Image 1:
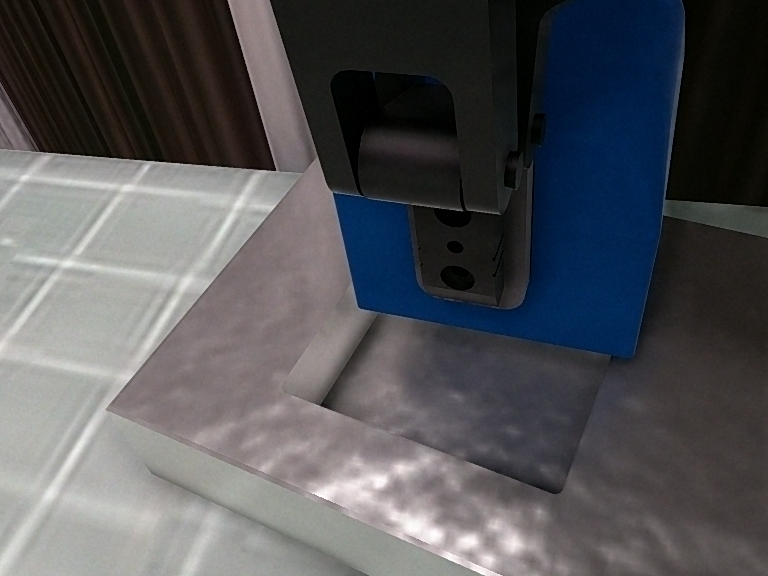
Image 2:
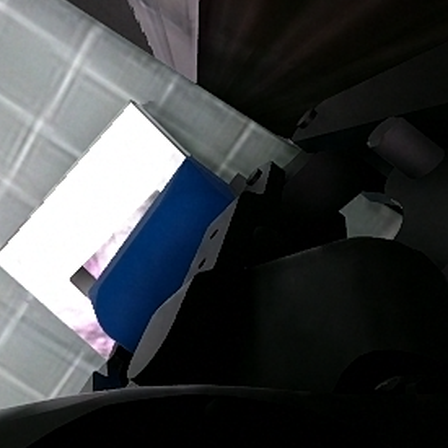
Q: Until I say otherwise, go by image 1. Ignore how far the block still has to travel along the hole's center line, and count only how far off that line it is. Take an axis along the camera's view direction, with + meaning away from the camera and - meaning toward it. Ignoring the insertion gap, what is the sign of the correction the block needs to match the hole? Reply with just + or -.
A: -
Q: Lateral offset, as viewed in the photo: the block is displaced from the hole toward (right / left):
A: Right
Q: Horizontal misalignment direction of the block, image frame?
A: right
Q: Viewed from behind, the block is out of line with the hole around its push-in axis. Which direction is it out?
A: Counterclockwise
